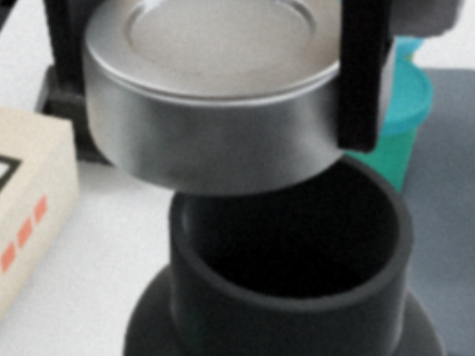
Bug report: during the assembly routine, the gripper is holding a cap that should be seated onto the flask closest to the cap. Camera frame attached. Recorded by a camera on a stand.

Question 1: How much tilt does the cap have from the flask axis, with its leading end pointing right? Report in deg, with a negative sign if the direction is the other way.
+1

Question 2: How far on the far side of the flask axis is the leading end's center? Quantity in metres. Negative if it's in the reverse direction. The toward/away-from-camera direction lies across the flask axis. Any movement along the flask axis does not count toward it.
+0.0183

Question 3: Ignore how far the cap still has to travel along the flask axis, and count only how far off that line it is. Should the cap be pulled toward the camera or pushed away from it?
pulled
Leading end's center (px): (220, 113)
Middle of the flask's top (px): (288, 216)
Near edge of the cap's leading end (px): (213, 198)
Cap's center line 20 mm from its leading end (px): (219, 32)
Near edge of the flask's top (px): (290, 311)
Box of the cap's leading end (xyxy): [88, 48, 356, 198]
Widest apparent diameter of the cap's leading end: 268 px
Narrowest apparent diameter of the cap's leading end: 150 px
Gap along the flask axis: 0.0111 m
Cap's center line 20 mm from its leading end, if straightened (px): (220, 35)
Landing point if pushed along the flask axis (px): (220, 153)
